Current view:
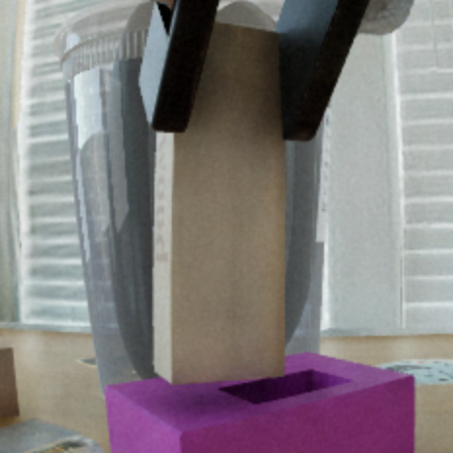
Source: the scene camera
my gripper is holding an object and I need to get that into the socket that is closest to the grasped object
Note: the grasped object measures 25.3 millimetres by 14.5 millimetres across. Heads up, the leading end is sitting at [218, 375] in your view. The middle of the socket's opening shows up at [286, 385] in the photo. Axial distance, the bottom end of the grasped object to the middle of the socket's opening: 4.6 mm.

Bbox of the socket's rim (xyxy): [216, 369, 355, 404]
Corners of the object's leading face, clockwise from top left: [153, 372], [258, 366], [285, 376], [171, 385]
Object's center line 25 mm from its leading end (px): [218, 260]
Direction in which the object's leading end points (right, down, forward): [0.00, 1.00, -0.09]
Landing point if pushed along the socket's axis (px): [219, 395]
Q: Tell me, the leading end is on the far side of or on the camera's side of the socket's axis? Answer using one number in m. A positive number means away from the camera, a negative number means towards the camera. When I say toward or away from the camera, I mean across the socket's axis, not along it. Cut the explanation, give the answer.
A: -0.0063
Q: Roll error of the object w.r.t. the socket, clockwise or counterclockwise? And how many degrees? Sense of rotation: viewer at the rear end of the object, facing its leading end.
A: 9° clockwise
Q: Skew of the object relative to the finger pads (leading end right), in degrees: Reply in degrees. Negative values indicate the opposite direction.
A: -1
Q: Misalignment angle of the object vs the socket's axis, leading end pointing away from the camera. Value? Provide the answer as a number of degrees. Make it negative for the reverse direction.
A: -3
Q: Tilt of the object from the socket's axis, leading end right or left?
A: Left
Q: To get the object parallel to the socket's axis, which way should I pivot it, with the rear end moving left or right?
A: Left
